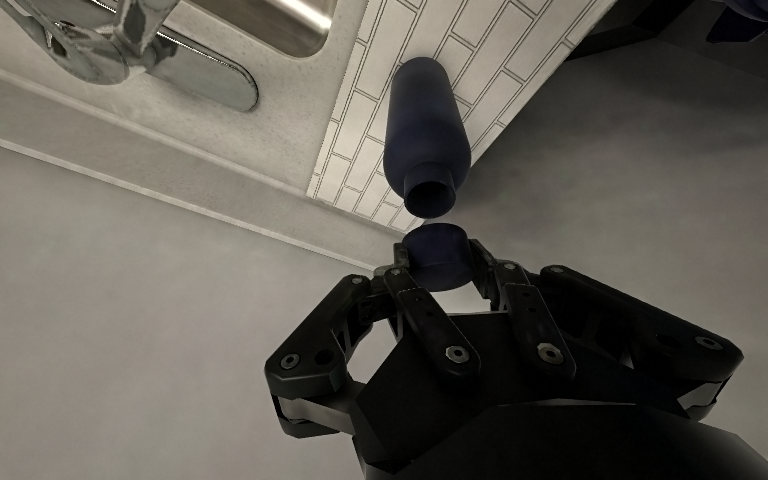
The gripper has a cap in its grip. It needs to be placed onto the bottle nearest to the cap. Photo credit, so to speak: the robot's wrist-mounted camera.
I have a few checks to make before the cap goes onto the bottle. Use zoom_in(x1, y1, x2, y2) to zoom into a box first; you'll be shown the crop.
zoom_in(370, 170, 520, 320)
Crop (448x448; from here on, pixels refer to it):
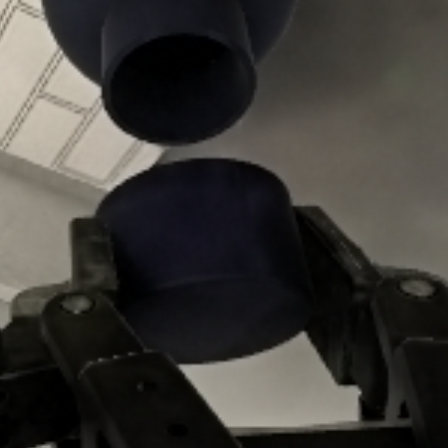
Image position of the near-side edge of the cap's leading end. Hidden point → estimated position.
(185, 156)
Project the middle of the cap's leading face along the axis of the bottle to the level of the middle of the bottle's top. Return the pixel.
(180, 116)
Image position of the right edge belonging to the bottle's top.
(256, 81)
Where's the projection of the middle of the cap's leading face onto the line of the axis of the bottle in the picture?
(186, 187)
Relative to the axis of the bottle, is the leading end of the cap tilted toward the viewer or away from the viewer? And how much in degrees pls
Toward, 10°
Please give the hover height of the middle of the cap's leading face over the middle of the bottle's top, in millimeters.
31.7 mm
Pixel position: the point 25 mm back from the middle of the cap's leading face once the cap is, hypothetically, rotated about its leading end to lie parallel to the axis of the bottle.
(198, 307)
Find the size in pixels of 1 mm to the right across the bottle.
4.3
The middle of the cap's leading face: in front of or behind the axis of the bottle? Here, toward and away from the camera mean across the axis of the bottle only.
Behind
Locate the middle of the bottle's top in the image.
(177, 90)
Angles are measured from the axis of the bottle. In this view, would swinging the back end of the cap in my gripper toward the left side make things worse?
No
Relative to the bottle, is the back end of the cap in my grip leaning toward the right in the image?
Yes
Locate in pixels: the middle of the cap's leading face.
(189, 212)
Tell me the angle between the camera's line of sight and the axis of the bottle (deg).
40°
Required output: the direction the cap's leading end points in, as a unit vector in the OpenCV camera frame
[-0.04, -0.84, 0.54]
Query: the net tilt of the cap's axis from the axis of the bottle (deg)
10°
